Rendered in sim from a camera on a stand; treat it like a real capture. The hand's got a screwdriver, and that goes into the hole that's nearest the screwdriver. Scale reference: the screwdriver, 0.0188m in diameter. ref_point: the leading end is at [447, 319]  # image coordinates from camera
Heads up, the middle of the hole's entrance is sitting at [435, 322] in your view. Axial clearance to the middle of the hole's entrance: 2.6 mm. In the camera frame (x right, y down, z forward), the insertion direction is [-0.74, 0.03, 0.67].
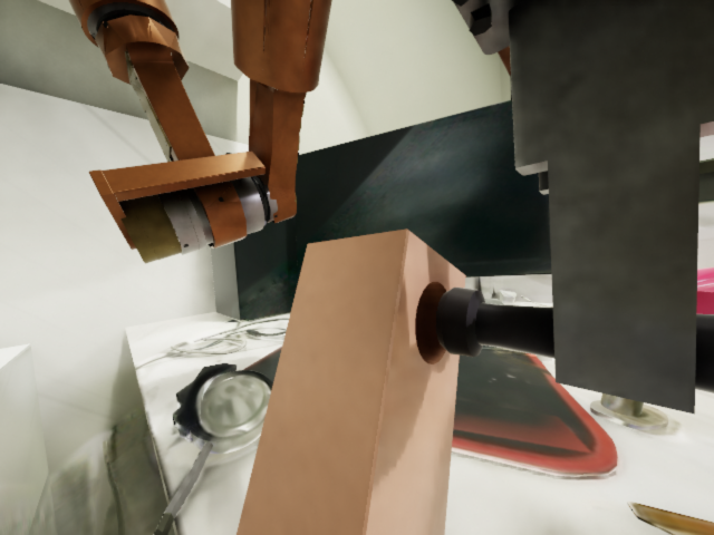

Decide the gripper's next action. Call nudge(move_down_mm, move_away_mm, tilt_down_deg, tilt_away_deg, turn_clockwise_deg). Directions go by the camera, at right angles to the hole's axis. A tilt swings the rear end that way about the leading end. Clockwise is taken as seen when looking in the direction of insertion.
nudge(1.2, -2.1, -1, -1, 0)
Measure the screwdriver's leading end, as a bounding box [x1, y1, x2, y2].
[434, 288, 458, 350]
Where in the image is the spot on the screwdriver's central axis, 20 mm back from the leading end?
[528, 329]
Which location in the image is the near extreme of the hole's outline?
[415, 320]
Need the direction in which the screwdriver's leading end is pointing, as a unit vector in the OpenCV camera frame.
[-0.75, 0.01, 0.66]
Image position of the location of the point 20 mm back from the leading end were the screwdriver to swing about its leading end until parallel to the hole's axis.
[528, 327]
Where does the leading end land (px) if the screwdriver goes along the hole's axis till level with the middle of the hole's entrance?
[439, 318]
